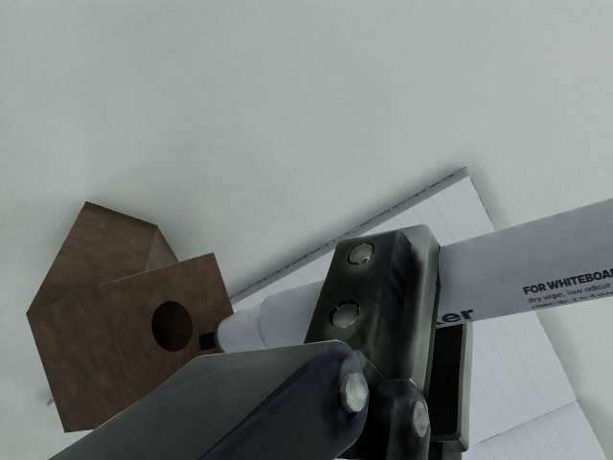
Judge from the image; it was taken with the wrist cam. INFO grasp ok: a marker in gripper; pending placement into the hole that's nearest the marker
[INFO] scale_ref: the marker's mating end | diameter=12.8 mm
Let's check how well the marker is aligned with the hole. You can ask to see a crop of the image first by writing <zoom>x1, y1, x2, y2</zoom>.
<zoom>110, 190, 380, 460</zoom>
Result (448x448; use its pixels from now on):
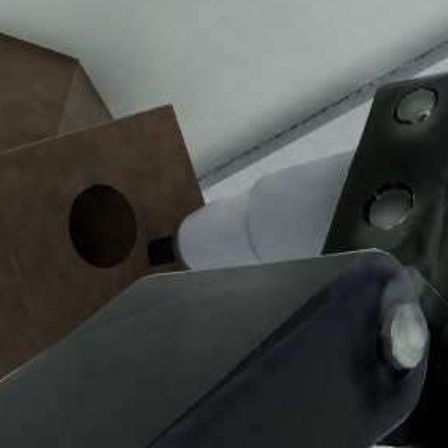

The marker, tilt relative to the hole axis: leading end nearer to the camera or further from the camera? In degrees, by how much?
nearer, 6°

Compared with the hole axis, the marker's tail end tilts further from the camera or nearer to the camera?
further

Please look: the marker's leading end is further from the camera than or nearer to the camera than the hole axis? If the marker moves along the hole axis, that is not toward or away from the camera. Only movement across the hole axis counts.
further

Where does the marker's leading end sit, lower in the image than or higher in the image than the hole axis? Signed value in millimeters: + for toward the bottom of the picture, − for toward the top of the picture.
6.5

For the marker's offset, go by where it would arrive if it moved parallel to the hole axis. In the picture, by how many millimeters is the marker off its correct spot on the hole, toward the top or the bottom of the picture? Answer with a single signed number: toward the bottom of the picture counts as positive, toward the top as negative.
+6.5 mm

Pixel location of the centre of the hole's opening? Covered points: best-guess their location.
(103, 225)

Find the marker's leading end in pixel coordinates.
(150, 254)

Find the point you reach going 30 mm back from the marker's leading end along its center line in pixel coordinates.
(293, 220)

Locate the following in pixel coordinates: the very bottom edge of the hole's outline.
(112, 267)

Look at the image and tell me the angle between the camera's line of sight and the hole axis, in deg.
39°

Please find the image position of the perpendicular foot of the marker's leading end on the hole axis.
(107, 224)

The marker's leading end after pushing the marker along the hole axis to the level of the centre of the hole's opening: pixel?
(146, 255)

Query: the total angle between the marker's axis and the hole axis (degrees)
6°
